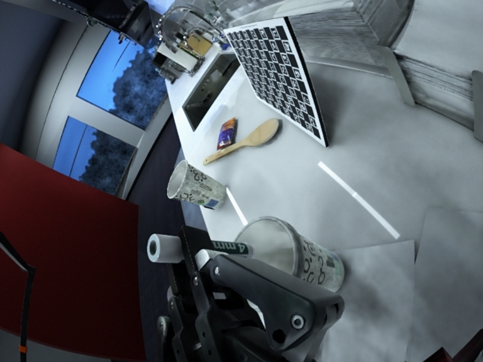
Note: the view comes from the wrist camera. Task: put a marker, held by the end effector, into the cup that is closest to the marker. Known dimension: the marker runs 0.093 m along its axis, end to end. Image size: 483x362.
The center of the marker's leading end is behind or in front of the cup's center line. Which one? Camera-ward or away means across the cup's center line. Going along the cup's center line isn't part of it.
Behind
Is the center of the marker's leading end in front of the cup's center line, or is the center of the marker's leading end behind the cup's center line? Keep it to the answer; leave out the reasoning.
Behind
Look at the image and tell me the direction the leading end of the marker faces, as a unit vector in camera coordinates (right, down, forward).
[0.65, 0.24, 0.72]
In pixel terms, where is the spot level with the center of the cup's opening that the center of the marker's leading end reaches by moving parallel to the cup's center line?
x=253, y=254
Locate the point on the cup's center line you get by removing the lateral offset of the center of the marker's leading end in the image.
x=249, y=261
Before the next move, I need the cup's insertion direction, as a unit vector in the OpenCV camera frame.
[0.75, 0.37, 0.55]
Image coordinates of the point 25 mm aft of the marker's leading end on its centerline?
x=228, y=252
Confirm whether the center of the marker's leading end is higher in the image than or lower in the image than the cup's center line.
Higher
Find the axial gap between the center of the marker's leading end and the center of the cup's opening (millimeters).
7.6
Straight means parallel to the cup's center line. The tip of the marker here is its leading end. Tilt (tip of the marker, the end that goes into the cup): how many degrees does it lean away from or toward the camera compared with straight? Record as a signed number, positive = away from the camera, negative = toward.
10.4°
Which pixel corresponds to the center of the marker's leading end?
x=247, y=252
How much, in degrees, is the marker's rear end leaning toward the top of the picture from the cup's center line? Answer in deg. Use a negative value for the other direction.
-8.6
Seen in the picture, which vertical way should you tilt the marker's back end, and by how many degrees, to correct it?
Up, 8.6°
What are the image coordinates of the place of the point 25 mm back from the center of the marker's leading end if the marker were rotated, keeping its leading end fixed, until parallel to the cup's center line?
x=225, y=247
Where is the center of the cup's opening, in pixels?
x=255, y=262
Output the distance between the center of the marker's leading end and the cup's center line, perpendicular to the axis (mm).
9.0
